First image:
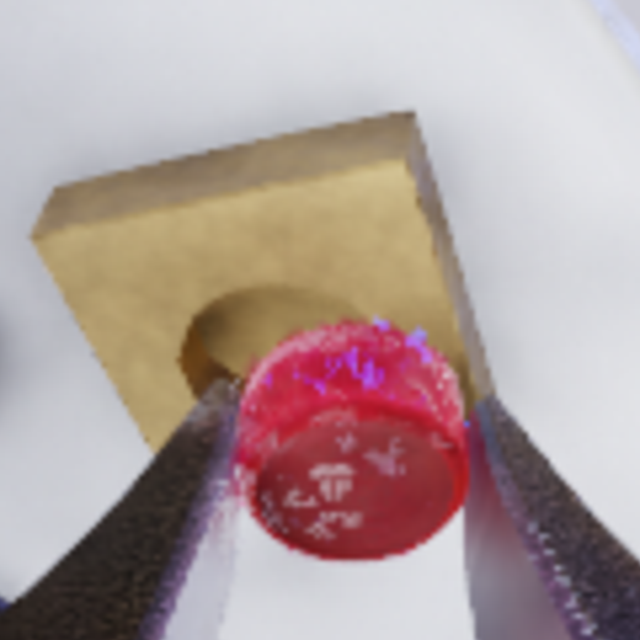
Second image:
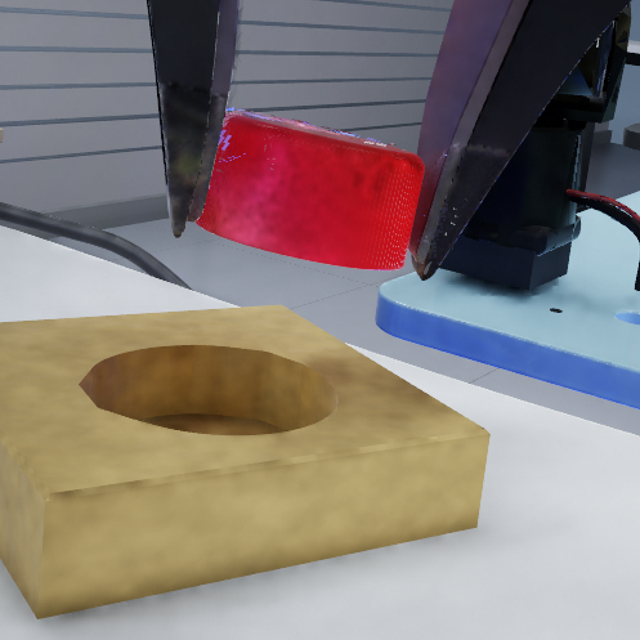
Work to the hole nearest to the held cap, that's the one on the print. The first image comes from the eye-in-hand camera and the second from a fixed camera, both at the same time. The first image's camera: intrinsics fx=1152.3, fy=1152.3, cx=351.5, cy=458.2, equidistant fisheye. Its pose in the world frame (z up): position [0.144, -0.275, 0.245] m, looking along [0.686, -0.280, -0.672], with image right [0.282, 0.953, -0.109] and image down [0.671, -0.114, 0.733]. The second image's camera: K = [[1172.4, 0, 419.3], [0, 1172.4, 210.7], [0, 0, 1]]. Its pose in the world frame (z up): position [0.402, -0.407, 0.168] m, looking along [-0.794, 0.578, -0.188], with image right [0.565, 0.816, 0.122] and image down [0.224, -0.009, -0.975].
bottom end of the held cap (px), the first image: (347, 399)
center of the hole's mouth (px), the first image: (285, 368)
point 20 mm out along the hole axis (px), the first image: (266, 458)
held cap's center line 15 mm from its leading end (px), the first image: (350, 472)
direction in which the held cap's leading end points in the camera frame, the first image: [-0.02, -0.69, 0.72]
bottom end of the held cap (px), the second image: (293, 248)
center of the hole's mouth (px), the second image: (212, 385)
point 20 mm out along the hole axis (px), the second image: (225, 247)
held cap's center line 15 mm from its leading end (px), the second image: (315, 151)
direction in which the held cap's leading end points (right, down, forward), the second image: [-0.23, 0.97, 0.08]
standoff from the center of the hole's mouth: 17.5 mm
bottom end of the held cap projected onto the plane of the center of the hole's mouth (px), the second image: (281, 359)
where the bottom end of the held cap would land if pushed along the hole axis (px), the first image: (360, 320)

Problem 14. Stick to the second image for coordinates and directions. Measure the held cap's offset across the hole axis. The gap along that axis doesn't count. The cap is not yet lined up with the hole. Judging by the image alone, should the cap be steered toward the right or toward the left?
Toward the left

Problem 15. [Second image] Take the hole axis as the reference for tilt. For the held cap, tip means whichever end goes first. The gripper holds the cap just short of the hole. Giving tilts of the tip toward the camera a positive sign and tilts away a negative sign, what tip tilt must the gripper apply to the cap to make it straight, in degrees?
-5°

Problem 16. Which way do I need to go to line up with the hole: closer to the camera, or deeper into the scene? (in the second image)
Closer to the camera.

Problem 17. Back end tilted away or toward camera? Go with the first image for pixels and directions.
toward
